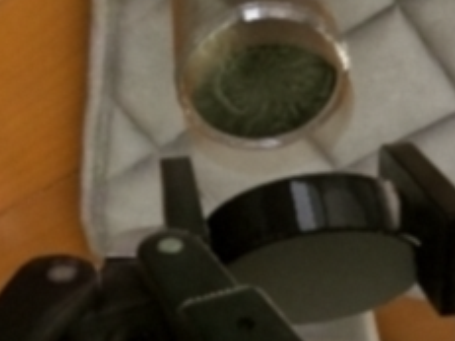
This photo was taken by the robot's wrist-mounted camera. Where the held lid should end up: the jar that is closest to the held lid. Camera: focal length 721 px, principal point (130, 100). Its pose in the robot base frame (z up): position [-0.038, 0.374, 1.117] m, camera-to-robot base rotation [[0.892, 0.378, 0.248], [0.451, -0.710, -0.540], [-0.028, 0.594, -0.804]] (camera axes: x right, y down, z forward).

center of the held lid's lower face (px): (302, 230)
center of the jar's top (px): (267, 112)
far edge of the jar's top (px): (281, 173)
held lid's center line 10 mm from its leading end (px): (312, 273)
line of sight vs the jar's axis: 38.2°
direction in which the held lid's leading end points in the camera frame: [-0.05, -0.77, 0.63]
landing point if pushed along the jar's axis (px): (282, 142)
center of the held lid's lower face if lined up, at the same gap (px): (285, 198)
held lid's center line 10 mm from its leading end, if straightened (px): (310, 266)
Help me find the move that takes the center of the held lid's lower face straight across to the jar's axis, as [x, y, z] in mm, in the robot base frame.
[-8.3, 6.1, 0.0]
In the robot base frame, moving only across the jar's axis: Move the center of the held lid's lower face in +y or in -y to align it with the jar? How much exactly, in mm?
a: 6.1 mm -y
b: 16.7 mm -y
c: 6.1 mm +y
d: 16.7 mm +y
c
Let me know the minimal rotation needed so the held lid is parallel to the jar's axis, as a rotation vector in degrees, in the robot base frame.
[-11, -11, 0]
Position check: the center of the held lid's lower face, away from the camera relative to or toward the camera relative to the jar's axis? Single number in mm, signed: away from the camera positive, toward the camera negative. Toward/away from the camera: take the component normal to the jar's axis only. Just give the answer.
10.1
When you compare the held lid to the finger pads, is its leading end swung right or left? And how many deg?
1.2° left
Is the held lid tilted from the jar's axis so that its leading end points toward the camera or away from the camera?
toward
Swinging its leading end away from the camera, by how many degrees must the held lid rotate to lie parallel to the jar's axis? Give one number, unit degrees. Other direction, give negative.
15.1
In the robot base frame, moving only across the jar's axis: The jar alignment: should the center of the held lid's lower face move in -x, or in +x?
-x
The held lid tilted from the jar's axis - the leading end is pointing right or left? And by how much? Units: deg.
0.5° left
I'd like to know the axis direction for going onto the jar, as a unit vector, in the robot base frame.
[0.00, 0.00, -1.00]
